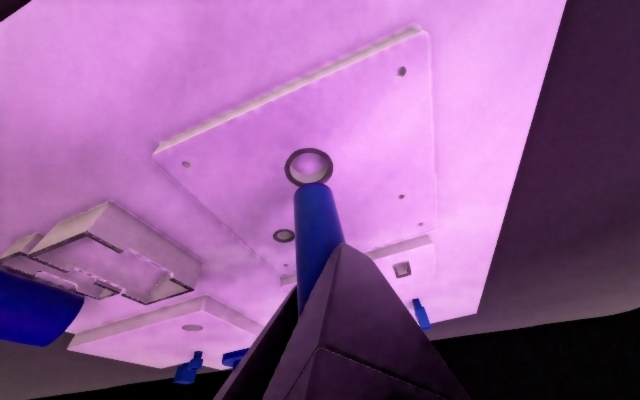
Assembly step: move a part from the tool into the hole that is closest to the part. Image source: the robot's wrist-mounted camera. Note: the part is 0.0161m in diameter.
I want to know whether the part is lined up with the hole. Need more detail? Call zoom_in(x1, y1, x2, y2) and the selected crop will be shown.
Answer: zoom_in(230, 130, 410, 310)
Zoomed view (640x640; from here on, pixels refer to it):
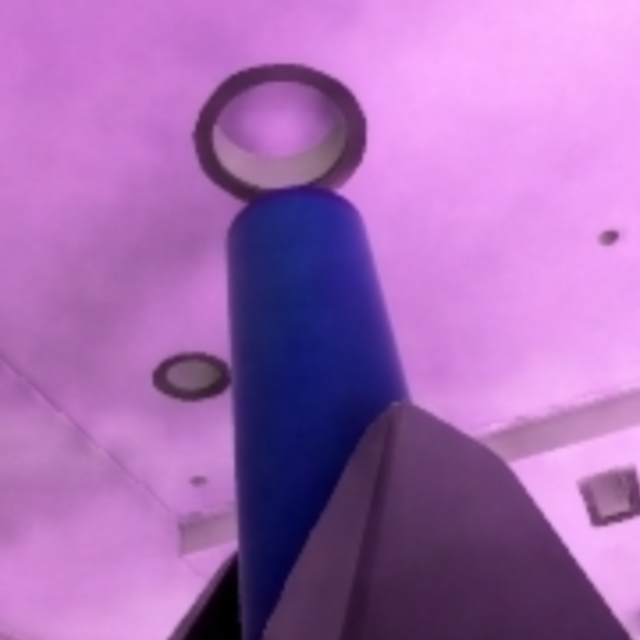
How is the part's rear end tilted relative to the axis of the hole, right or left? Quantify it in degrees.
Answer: 1 degree right
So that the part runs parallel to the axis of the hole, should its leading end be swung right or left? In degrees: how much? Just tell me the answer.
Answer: 1 degree right
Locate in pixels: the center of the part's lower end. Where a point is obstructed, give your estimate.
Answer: (296, 242)
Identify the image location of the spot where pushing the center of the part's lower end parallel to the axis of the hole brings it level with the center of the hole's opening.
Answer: (286, 151)
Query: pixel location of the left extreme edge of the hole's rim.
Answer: (212, 147)
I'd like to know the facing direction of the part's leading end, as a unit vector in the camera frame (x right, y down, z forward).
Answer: [-0.12, -0.62, 0.77]
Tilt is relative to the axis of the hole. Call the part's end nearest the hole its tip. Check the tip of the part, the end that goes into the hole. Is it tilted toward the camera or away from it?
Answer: Away from it
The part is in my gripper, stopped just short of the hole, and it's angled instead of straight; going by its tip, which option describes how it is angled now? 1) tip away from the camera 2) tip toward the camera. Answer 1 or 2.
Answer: 1
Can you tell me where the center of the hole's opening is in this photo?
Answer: (280, 140)
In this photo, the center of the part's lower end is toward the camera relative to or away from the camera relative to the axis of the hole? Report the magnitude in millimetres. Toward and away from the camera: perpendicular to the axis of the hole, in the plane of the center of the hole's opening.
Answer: 1.9 mm away
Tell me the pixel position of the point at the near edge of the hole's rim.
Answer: (274, 81)
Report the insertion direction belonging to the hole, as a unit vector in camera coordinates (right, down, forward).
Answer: [-0.10, -0.68, 0.73]
